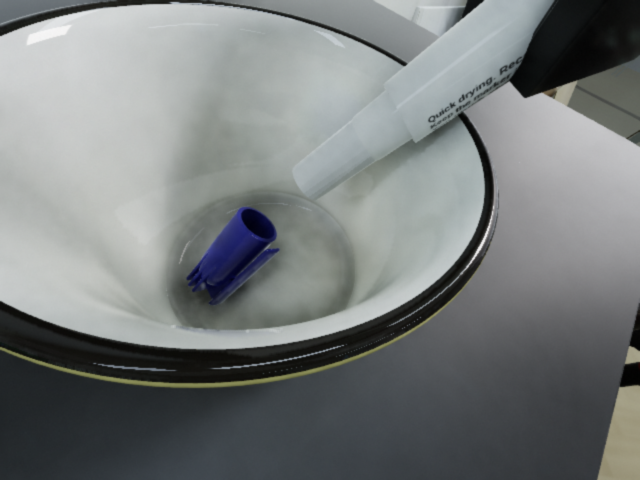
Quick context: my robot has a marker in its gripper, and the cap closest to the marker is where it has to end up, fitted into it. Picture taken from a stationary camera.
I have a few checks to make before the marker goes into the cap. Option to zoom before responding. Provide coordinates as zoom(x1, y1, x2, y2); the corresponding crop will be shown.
zoom(150, 20, 460, 330)
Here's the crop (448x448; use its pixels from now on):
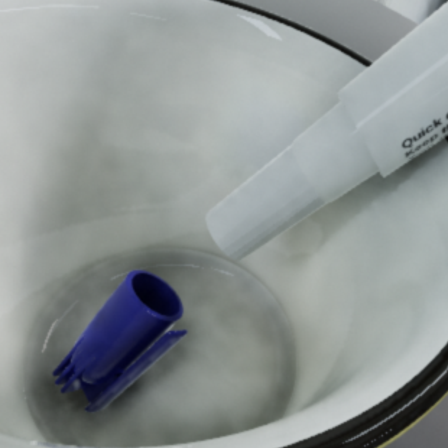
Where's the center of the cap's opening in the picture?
(156,294)
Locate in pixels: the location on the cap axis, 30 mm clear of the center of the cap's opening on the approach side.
(242,199)
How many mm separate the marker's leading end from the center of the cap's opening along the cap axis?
23 mm
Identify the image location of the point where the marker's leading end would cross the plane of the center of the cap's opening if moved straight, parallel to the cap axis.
(162,304)
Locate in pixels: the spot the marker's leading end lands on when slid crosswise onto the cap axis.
(218,225)
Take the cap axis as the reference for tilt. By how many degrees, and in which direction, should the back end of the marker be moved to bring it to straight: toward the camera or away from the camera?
8°, away from the camera
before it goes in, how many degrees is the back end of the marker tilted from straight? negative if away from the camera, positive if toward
+8°
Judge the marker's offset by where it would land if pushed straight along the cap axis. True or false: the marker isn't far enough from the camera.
True
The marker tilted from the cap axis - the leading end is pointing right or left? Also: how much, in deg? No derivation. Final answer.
10 degrees left
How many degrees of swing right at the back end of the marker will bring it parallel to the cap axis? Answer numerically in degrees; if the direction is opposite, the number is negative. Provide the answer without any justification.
-10
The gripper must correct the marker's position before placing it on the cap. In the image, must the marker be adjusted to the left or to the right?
To the left
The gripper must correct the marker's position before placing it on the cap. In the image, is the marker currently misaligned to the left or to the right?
To the right
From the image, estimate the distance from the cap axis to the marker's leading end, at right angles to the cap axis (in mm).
3
